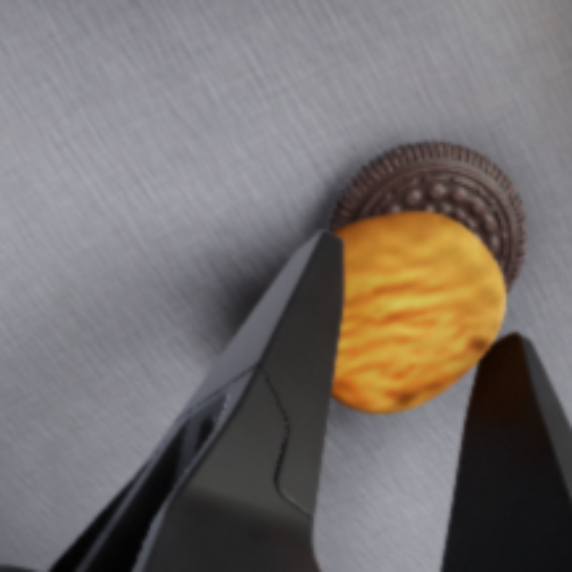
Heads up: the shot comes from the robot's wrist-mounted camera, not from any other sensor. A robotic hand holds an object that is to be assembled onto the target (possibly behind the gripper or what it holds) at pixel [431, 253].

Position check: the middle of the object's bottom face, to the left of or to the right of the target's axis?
left

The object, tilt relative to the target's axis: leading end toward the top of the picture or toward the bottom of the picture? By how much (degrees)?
up, 7 deg

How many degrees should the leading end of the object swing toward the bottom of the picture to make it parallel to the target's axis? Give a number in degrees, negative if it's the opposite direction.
7
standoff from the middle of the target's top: 5.0 mm
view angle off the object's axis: 35 deg

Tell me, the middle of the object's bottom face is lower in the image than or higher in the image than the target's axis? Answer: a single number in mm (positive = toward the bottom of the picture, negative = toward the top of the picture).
9.6

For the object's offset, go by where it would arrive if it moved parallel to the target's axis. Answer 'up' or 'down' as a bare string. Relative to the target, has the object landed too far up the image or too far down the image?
down
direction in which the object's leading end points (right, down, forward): [-0.26, -0.36, 0.90]
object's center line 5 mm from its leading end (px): (399, 324)

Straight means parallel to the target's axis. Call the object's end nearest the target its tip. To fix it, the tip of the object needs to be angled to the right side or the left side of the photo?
It needs to be angled to the right side.
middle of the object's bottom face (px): (392, 310)
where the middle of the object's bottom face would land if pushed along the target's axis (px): (387, 301)
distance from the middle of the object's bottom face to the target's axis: 13.2 mm
